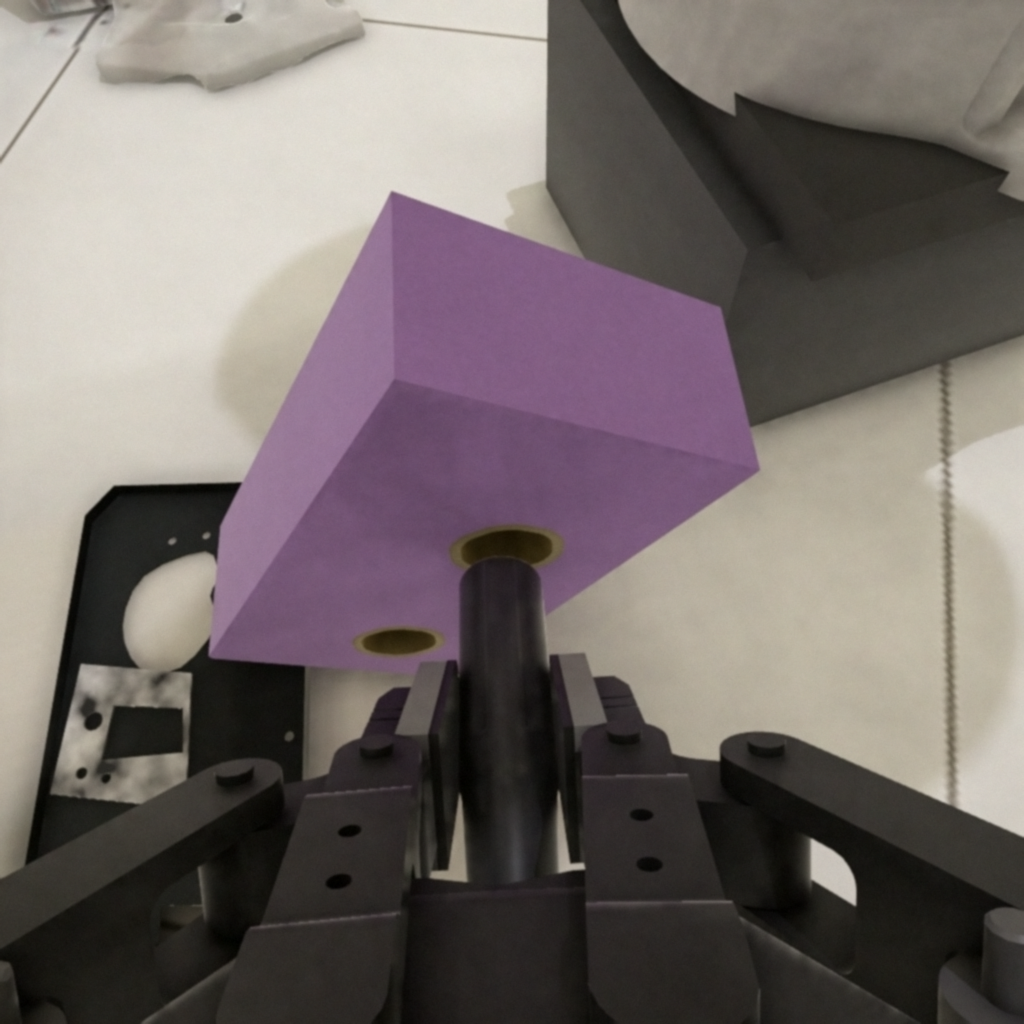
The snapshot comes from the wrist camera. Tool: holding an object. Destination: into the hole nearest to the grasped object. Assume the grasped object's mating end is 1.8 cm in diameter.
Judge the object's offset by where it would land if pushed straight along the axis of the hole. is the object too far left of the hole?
yes
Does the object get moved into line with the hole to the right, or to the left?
right
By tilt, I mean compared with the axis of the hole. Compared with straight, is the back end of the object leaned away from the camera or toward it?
Toward the camera
